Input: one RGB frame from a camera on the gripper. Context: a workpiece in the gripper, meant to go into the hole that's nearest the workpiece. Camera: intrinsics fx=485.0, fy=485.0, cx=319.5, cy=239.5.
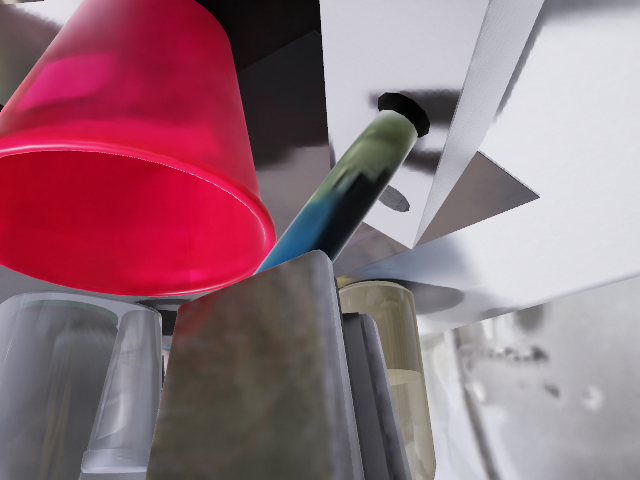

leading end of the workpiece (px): [396, 127]
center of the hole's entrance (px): [403, 115]
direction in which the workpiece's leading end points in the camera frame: [0.56, -0.77, 0.31]
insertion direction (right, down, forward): [0.56, -0.77, 0.30]
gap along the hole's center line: 6.7 mm
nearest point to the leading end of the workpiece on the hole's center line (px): [387, 137]
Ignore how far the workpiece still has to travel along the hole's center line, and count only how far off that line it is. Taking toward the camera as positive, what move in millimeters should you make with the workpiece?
-5.2 mm
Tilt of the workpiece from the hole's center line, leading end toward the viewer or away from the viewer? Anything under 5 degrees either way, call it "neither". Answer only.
neither
